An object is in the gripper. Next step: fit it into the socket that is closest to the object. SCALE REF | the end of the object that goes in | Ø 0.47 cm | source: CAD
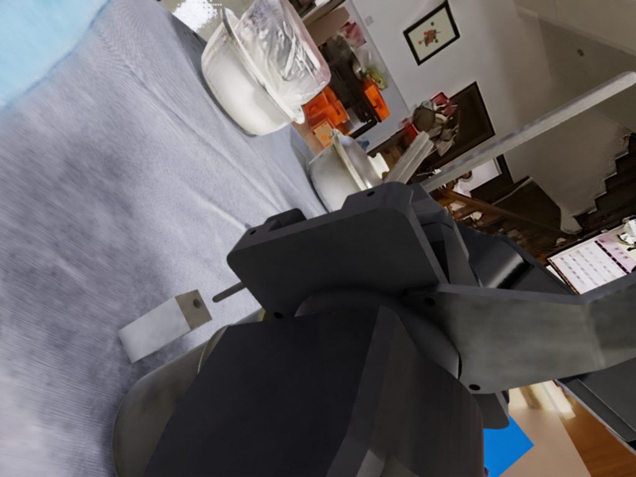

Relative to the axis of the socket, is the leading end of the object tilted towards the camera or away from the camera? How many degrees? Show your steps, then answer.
Leading end at [213, 300]
50 mm back along its center line: [283, 263]
If it were straight, that would be at [278, 262]
The difference has a component of 4.6 px away from the camera
At about 0.73 px/mm, that's 4.6 / 0.73 = 6.3 mm
Its tail end leans asin(6.3 / 50) = 7° that way, so its leading end points towards the camera
Answer: Towards, 7°
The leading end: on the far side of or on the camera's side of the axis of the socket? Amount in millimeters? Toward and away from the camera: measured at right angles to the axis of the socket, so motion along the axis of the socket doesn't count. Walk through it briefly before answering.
Leading end at [213, 300], socket at [197, 303]
Gap along the axis ≈ 7.3 mm
Pushed straight in, it lands at [205, 305]
Its miss has a component of 6.1 px away from the camera
Scale that way ≈ 1.08 px/mm
Offset = 6.1 / 1.08 = 5.6 mm
Answer: Far side, 5.6 mm
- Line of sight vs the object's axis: 61°
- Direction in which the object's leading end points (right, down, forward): [-0.87, 0.47, 0.18]
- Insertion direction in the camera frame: [-0.82, 0.48, 0.30]
